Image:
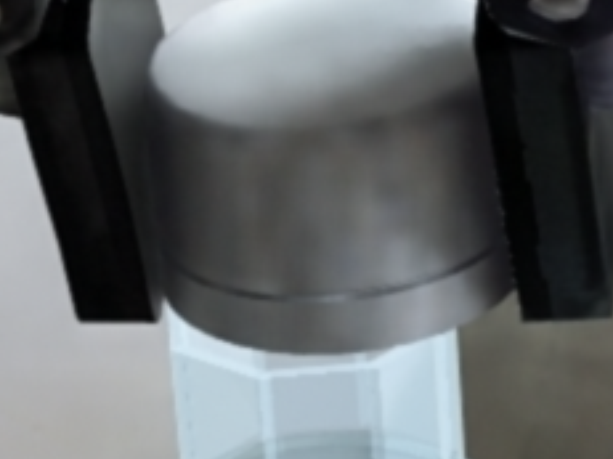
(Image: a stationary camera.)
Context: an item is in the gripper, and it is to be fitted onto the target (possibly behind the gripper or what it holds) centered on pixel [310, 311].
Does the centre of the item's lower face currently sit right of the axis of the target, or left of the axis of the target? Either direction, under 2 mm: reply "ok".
right

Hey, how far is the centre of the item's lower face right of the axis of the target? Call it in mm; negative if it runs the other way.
3

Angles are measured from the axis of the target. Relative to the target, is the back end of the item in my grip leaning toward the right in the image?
No

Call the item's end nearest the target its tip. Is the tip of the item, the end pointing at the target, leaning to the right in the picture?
Yes

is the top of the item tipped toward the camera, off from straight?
yes

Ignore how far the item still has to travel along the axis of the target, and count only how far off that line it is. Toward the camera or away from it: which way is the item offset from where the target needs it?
Toward

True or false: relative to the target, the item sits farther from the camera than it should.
False
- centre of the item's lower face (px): (346, 264)
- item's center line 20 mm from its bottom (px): (323, 49)
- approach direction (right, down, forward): [0.07, 0.91, 0.41]
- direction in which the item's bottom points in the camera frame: [0.11, 0.88, 0.47]
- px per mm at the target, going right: 11.8
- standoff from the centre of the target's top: 6 mm
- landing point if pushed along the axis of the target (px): (351, 327)
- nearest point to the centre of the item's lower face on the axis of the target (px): (306, 249)
